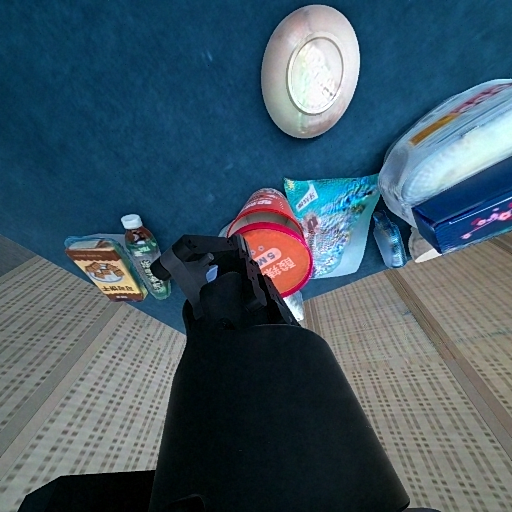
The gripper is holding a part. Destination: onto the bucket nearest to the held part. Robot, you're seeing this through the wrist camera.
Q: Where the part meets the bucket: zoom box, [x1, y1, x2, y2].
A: [170, 160, 330, 320]
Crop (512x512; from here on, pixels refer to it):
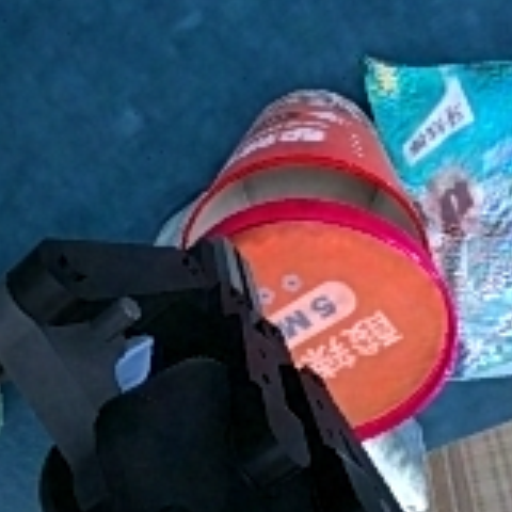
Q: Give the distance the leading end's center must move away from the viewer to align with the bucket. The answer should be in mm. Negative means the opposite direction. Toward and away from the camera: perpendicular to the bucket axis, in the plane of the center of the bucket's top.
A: -7.9
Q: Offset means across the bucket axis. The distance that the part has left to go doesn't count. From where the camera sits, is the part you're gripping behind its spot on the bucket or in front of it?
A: Behind
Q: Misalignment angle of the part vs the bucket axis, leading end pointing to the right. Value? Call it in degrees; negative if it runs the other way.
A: -7
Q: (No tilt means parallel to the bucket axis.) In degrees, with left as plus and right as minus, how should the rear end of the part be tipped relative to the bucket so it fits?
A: +7°
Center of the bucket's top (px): (302, 278)
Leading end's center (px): (306, 327)
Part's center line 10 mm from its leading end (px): (309, 343)
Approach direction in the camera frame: [0.08, -0.62, 0.78]
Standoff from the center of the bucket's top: 23.1 mm
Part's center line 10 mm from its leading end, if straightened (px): (305, 343)
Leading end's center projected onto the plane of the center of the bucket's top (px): (308, 293)
